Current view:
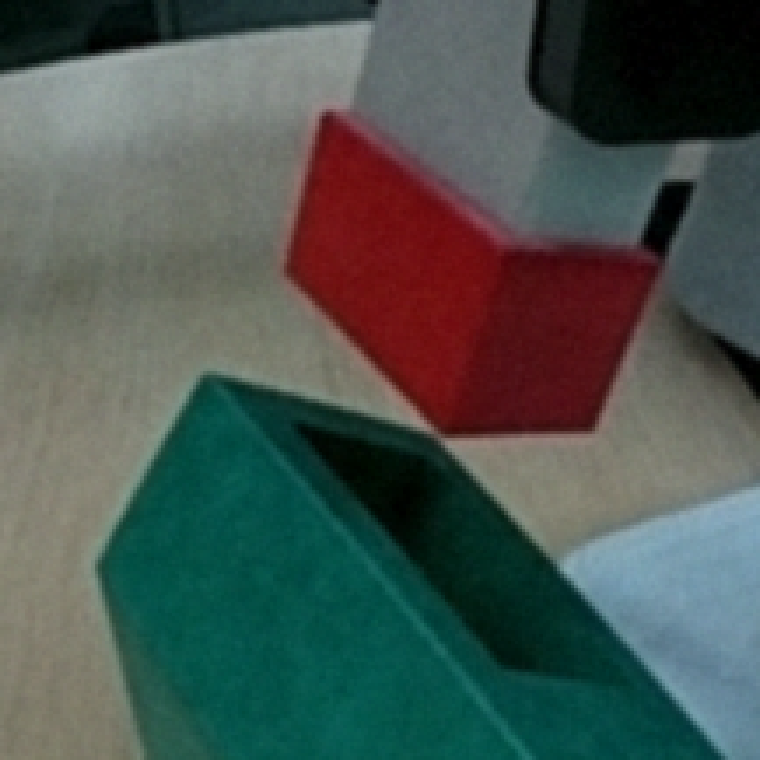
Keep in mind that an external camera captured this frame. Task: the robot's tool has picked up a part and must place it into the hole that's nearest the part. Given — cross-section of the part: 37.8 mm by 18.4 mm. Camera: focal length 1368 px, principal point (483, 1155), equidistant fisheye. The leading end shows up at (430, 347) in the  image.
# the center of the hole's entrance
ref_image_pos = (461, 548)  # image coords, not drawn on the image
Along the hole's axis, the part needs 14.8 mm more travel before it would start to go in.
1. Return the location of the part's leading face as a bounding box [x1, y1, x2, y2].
[279, 273, 597, 442]
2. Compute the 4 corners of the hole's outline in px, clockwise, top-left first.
(287, 420), (429, 458), (638, 690), (502, 668)
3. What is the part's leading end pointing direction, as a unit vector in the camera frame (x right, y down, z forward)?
[-0.27, 0.50, 0.82]
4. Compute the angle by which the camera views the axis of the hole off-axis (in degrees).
72 degrees
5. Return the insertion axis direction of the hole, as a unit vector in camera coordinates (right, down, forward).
[-0.56, 0.57, 0.61]
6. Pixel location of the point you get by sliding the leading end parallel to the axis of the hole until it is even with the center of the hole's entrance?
(356, 454)
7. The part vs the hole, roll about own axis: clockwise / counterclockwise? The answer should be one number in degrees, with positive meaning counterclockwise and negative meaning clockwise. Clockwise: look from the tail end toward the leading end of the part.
-5
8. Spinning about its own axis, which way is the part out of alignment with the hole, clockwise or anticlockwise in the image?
It's out clockwise.
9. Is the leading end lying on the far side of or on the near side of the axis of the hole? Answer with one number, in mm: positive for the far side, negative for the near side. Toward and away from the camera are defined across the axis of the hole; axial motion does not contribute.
8
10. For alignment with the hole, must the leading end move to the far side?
No
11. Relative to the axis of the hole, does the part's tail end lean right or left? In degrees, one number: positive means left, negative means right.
16
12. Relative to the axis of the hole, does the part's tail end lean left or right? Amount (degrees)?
Left, 16 degrees
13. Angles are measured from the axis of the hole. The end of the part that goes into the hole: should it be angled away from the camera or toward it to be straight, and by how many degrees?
Toward the camera, 14°
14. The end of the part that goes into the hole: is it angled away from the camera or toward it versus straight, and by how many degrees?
Away from the camera, 14°
